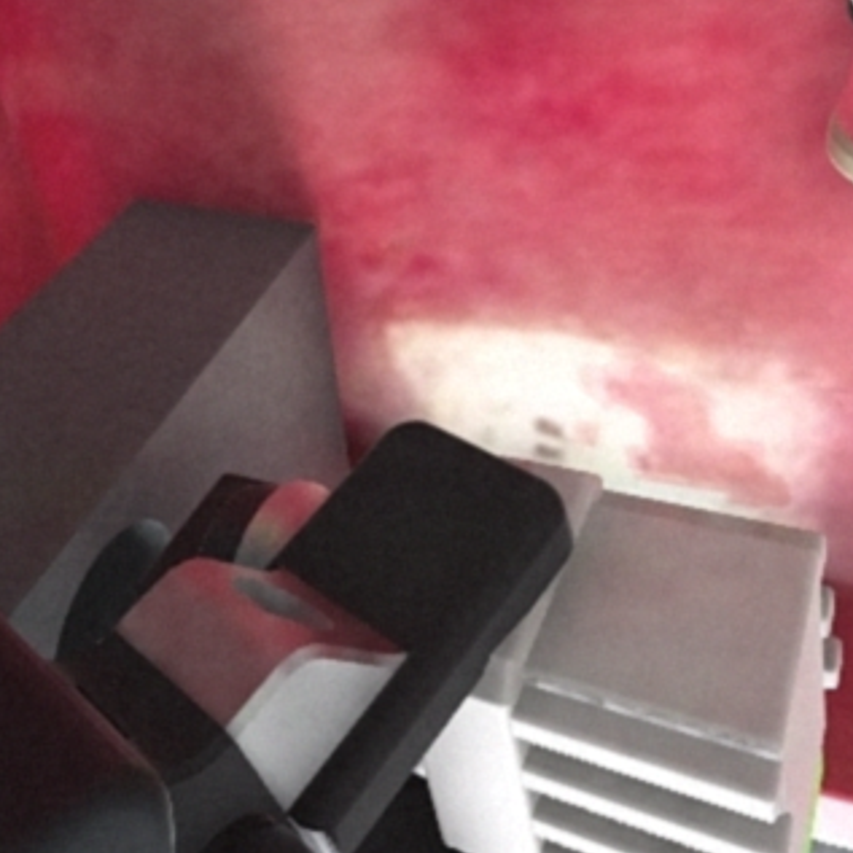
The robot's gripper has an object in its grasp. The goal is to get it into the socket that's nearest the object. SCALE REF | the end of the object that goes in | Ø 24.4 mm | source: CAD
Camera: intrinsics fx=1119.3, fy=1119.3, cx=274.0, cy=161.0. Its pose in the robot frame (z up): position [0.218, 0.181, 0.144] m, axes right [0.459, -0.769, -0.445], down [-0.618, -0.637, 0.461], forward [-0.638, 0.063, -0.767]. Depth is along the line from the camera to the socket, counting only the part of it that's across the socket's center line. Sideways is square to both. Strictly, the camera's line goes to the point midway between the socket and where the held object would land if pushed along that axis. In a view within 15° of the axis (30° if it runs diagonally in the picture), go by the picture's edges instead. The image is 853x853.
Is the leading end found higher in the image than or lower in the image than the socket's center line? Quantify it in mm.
higher, 11.0 mm
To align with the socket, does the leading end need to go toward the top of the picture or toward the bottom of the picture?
down
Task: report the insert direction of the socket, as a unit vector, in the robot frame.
[-0.63, 0.78, 0.00]
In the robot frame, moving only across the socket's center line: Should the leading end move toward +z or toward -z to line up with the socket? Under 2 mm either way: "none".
+z
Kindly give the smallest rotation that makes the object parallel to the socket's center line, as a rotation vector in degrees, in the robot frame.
[3, 2, -6]
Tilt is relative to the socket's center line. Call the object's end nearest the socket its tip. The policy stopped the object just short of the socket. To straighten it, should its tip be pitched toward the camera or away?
Its tip should be pitched toward the camera.
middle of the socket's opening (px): (121, 632)
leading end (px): (189, 556)
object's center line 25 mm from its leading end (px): (364, 608)
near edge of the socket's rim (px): (65, 617)
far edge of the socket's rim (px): (169, 645)
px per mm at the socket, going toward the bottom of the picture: 8.6
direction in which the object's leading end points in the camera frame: [-0.84, -0.04, 0.54]
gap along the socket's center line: 7.3 mm
